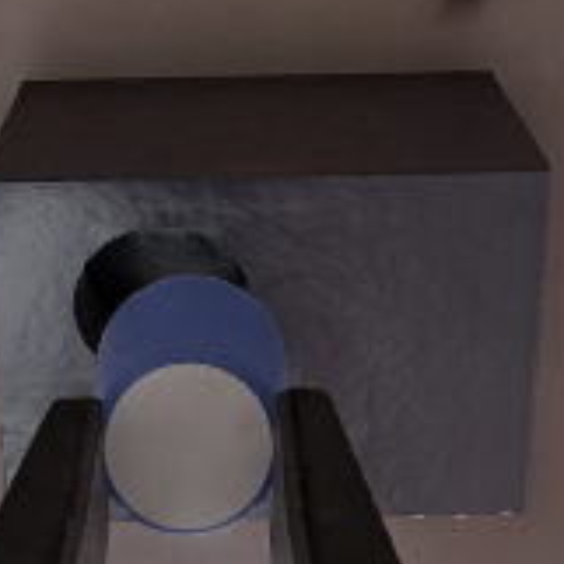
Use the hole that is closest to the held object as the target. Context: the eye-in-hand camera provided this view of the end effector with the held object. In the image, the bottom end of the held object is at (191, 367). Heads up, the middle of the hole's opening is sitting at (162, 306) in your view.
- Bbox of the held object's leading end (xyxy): [97, 274, 285, 460]
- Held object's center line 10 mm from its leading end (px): (189, 415)
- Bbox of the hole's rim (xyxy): [72, 226, 251, 382]
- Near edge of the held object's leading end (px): (197, 273)
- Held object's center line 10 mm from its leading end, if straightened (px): (188, 439)
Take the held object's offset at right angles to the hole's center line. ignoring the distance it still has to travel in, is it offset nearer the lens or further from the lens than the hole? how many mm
nearer the lens, 2 mm
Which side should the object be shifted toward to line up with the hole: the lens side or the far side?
the far side
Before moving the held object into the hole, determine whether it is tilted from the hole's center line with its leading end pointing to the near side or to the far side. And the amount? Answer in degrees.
Far side, 14°
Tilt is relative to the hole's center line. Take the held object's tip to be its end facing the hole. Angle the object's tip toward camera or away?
toward
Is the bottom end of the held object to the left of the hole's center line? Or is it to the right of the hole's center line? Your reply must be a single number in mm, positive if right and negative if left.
+4
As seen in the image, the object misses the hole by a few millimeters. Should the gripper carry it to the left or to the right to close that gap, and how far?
To the left, 4 mm
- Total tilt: 14°
